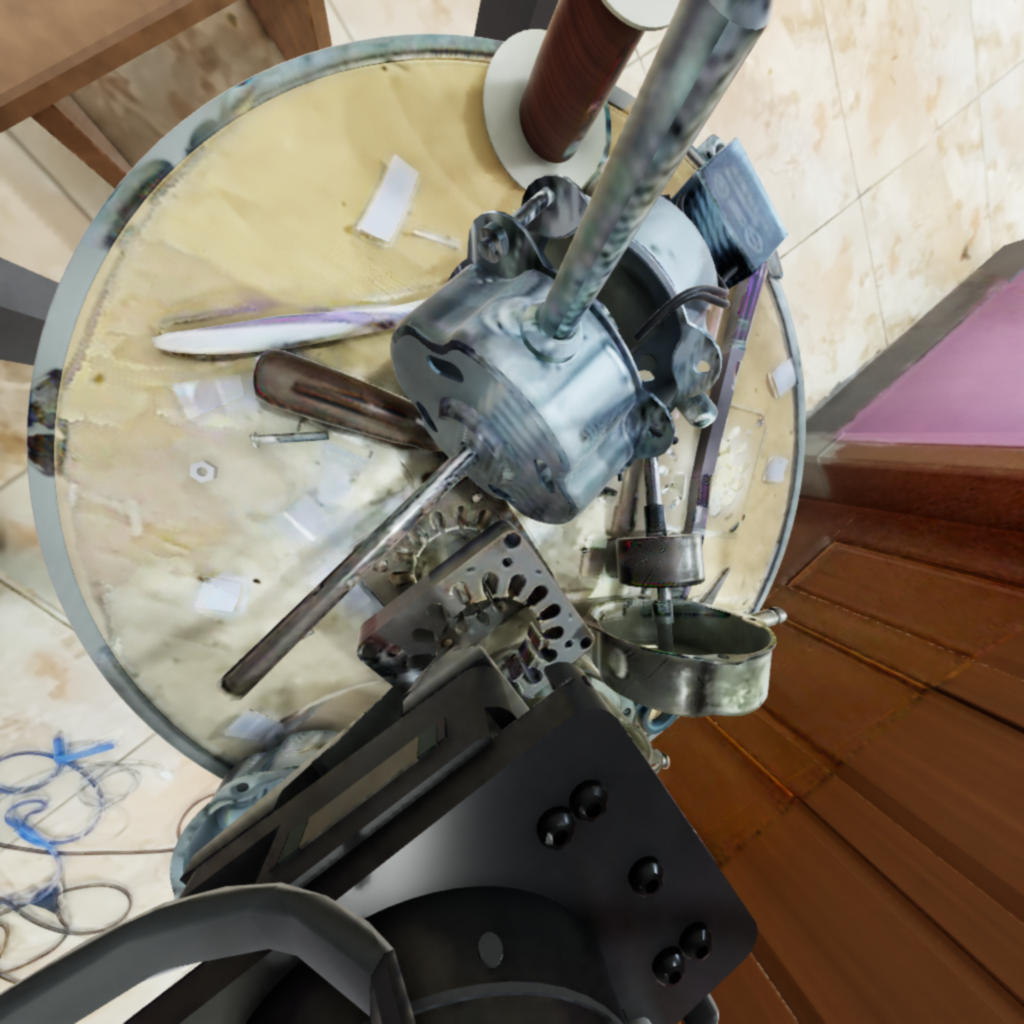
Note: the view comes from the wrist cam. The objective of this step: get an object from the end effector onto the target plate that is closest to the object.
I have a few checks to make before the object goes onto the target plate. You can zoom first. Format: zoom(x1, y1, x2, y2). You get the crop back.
zoom(270, 320, 740, 790)
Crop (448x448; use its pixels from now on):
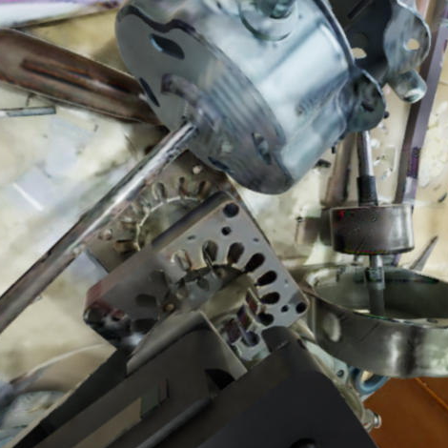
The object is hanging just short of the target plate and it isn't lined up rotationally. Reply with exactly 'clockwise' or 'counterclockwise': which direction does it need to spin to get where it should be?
clockwise
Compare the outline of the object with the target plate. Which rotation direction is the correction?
Clockwise
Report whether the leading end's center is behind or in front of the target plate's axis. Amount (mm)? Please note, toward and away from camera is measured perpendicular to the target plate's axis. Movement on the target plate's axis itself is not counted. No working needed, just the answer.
behind, 19.2 mm
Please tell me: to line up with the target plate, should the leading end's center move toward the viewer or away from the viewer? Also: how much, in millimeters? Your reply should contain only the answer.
toward, 19.2 mm
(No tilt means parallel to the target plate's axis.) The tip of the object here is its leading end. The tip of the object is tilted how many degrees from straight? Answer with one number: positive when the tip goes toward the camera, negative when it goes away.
+5°
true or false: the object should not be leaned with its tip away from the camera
false
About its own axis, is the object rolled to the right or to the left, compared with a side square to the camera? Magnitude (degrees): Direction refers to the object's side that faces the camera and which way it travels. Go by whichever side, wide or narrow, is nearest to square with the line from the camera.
left, 16°
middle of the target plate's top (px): (182, 241)
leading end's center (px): (203, 294)
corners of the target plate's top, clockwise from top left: (67, 228), (203, 137), (275, 250), (163, 335)
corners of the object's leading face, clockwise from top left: (78, 296), (224, 185), (300, 292), (185, 386)
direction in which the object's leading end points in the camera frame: [-0.32, -0.29, 0.90]
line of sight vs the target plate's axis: 24°
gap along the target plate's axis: 21.2 mm
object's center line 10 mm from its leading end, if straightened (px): (208, 306)
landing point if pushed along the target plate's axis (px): (194, 273)
